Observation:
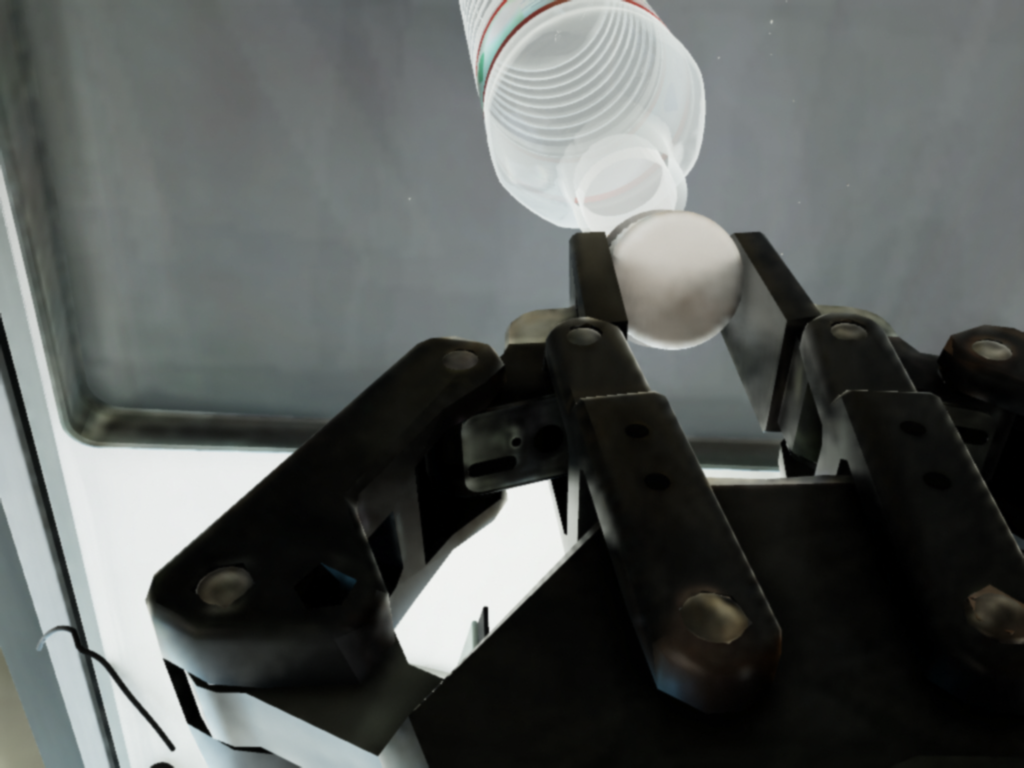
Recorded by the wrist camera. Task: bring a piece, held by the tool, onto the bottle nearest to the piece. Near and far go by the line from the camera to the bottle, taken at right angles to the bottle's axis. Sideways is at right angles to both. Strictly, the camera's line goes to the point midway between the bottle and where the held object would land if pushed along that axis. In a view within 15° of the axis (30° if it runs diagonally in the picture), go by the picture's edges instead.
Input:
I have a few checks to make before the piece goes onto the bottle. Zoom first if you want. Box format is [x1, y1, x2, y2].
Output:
[490, 110, 820, 440]
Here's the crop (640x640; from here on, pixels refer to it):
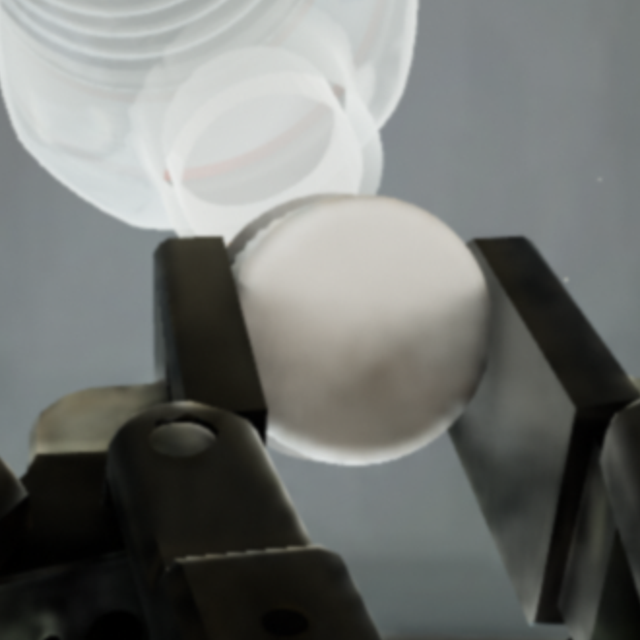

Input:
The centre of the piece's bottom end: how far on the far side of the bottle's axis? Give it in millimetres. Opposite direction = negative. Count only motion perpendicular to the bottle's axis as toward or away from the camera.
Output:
-0.5

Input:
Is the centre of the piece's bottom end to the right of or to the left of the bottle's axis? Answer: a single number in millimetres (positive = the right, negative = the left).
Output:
-0.5

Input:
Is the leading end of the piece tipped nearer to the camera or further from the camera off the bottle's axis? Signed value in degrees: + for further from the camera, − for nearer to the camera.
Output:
30

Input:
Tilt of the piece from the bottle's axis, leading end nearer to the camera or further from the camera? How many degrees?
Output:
Further, 30°

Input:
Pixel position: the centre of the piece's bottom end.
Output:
(328, 328)

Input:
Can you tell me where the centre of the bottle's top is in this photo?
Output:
(271, 180)

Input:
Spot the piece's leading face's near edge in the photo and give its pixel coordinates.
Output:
(265, 211)

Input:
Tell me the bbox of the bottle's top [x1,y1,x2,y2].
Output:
[178, 93, 363, 262]

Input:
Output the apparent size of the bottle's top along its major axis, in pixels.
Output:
190 px

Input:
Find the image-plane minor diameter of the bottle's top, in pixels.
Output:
161 px

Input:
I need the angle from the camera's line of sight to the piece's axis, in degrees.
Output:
11°

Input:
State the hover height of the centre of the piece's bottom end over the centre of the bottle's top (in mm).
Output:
33.2 mm

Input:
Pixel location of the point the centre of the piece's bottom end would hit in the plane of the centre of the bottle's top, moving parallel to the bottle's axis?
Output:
(265, 178)

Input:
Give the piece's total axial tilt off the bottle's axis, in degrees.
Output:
31°
